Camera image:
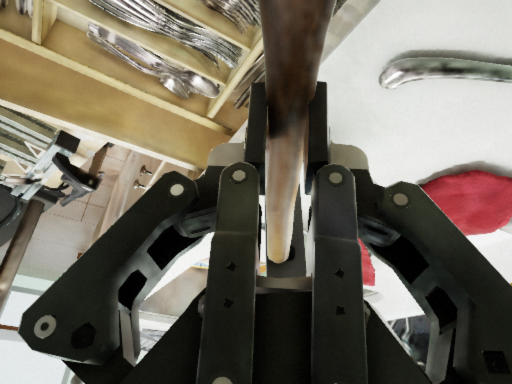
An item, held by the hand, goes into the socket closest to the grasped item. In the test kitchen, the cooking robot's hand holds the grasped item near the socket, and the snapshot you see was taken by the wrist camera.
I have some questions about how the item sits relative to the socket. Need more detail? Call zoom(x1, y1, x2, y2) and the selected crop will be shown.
zoom(220, 210, 320, 310)
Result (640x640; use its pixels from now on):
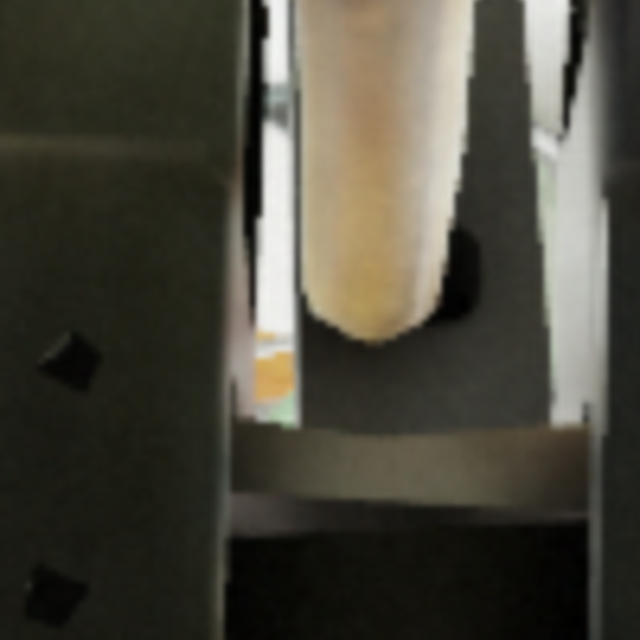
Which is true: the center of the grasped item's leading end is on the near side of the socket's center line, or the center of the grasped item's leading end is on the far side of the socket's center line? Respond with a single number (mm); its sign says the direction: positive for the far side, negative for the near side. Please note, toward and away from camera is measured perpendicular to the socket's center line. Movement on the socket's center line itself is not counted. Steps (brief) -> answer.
Leading end at x=372, y=288, socket at x=411, y=270
Gap along the axis ≈ 0.3 mm
Pushed straight in, it lands at x=372, y=289
Its miss has a component of 23.7 px to the near side
Scale that way ≈ 7.85 px/mm
Offset = 23.7 / 7.85 = 3.0 mm
Answer: -3.0
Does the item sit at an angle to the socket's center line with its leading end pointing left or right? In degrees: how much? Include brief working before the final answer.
Leading end at x=372, y=288
50 mm back along its center line: x=383, y=123
If it were straight, that would be at x=387, y=114
The difference has a component of 3.5 px left
At about 9.84 px/mm, that's 3.5 / 9.84 = 0.4 mm
Its tail end leans asin(0.4 / 50) = 0° that way
Answer: 0°
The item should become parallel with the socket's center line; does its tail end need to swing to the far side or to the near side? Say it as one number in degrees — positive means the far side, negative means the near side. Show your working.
Leading end at x=372, y=288
50 mm back along its center line: x=383, y=123
If it were straight, that would be at x=387, y=114
The difference has a component of 9.8 px to the near side
At about 8.95 px/mm, that's 9.8 / 8.95 = 1.1 mm
Its tail end leans asin(1.1 / 50) = 1° that way, so its leading end points to the far side
Answer: 1
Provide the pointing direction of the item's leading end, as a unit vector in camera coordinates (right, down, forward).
[0.03, 0.48, 0.87]
